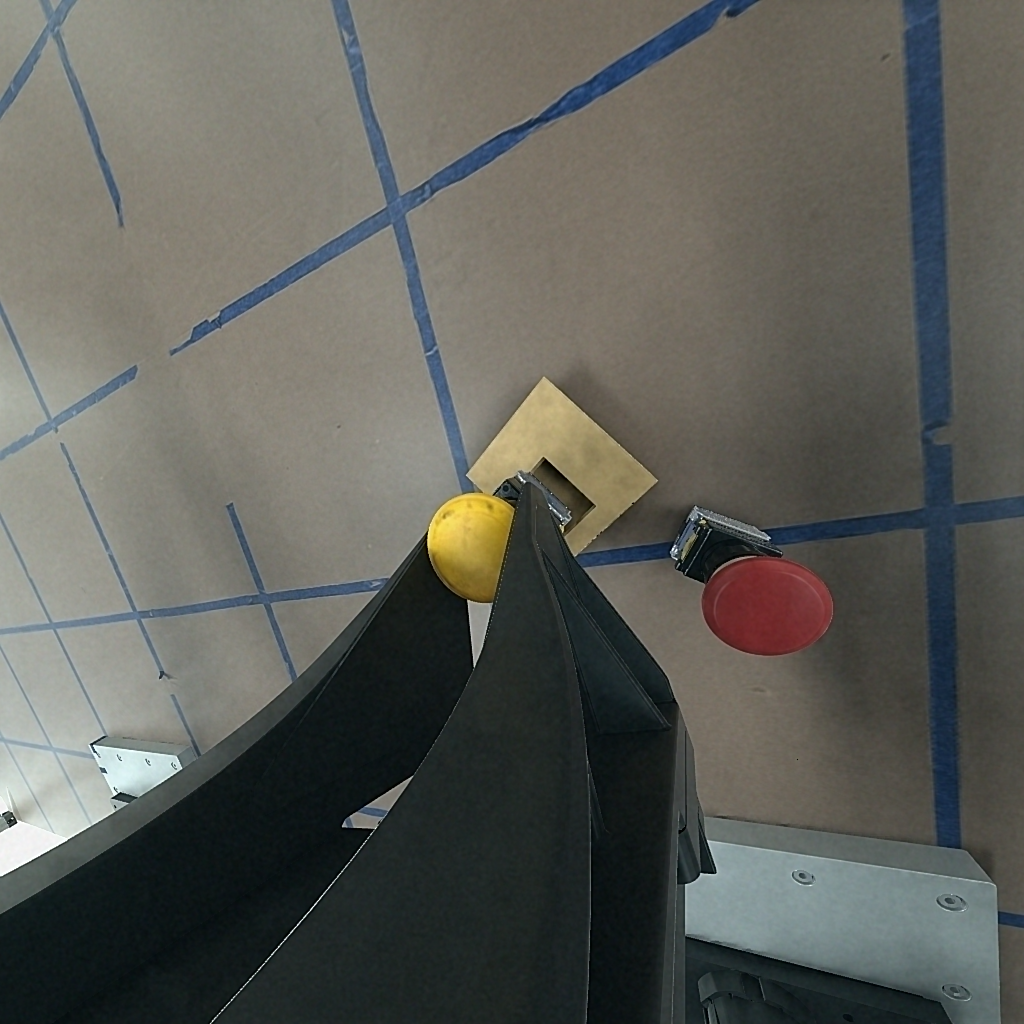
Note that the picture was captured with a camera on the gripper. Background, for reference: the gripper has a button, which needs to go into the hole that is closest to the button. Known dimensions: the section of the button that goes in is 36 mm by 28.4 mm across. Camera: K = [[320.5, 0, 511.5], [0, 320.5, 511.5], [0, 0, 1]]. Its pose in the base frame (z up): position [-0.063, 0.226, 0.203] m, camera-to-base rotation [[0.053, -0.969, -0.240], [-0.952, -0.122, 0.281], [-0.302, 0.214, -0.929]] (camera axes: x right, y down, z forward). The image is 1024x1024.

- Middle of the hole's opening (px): (550, 501)
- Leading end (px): (533, 509)
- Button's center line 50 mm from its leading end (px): (502, 531)
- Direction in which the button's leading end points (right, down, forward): [0.31, -0.19, 0.93]
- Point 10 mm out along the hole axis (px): (546, 505)
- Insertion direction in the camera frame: [0.30, -0.21, 0.93]
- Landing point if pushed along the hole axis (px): (534, 508)
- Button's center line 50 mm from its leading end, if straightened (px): (503, 533)

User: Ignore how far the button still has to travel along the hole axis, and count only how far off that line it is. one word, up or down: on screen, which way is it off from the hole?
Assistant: down

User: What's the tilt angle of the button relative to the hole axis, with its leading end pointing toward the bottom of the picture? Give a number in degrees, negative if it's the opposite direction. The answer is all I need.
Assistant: 1

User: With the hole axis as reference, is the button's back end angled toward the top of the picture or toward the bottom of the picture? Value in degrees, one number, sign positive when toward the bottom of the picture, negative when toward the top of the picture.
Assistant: -1

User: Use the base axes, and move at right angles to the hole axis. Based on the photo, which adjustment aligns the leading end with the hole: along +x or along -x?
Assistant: +x

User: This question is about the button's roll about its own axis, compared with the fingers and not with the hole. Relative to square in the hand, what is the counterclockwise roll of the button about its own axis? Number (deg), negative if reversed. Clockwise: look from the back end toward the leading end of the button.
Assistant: 25

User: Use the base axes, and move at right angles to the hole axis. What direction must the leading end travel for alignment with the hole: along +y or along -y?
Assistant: -y

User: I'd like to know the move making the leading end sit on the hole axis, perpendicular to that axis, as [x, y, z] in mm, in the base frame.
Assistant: [4.9, -8.8, 0.0]

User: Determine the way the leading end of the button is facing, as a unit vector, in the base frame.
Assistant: [-0.02, -0.01, -1.00]

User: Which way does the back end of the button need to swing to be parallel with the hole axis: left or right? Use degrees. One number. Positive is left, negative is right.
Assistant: 0

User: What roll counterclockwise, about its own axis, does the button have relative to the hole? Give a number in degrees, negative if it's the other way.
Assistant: 0
